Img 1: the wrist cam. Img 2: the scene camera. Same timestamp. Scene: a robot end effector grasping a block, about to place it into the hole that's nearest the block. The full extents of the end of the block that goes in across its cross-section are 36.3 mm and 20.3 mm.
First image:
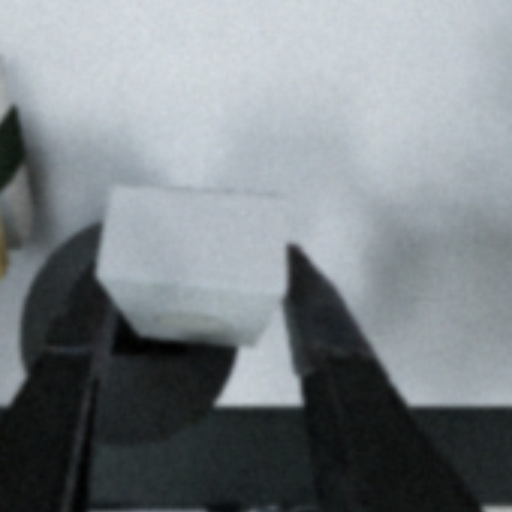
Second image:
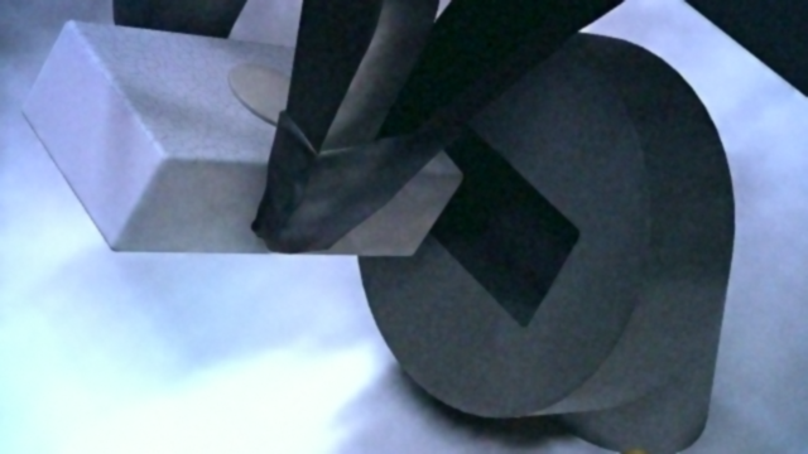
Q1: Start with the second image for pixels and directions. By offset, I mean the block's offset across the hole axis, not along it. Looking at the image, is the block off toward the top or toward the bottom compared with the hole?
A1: It's off toward the top of the image.

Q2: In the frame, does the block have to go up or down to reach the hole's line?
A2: It has to go down in the frame.

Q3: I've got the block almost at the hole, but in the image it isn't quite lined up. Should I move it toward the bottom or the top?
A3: bottom

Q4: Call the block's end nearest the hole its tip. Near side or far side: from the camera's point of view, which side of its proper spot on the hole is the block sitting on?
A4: Far side

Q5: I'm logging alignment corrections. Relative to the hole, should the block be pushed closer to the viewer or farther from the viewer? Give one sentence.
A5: It should be pushed closer to the viewer.

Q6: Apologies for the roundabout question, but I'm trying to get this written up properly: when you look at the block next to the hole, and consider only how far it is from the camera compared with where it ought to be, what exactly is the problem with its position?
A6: It's too far from the camera

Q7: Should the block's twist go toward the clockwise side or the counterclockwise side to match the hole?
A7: counterclockwise

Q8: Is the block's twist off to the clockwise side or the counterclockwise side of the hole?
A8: clockwise

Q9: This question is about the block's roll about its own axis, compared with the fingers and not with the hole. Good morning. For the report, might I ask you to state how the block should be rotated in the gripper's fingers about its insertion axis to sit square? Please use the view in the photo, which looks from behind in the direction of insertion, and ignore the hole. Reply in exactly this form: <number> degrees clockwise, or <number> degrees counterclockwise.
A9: 6 degrees counterclockwise

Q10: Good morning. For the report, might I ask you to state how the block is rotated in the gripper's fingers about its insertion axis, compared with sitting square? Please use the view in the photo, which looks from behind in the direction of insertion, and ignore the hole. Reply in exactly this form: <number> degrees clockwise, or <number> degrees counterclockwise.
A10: 6 degrees clockwise
